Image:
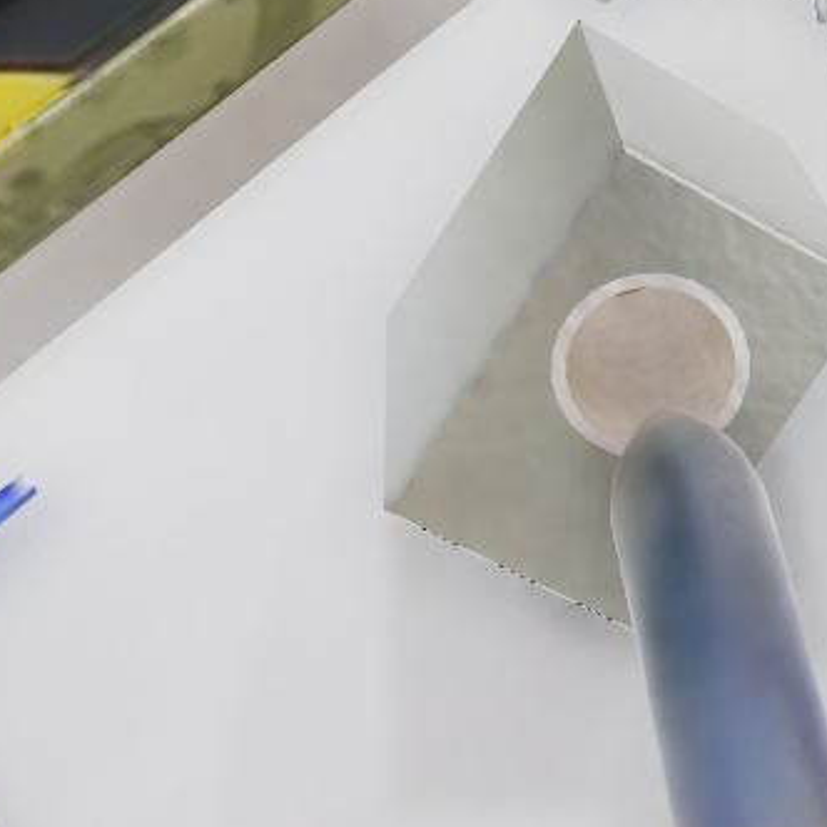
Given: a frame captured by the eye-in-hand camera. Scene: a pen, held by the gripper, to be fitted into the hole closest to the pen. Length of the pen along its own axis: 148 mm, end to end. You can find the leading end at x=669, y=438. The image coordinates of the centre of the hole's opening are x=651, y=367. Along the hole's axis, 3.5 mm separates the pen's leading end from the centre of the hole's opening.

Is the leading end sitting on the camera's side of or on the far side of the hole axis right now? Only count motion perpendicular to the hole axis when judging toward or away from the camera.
Far side
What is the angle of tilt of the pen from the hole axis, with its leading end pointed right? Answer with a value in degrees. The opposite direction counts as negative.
1
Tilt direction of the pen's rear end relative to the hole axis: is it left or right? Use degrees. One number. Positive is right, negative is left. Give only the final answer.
-1
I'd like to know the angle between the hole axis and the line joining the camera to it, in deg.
29
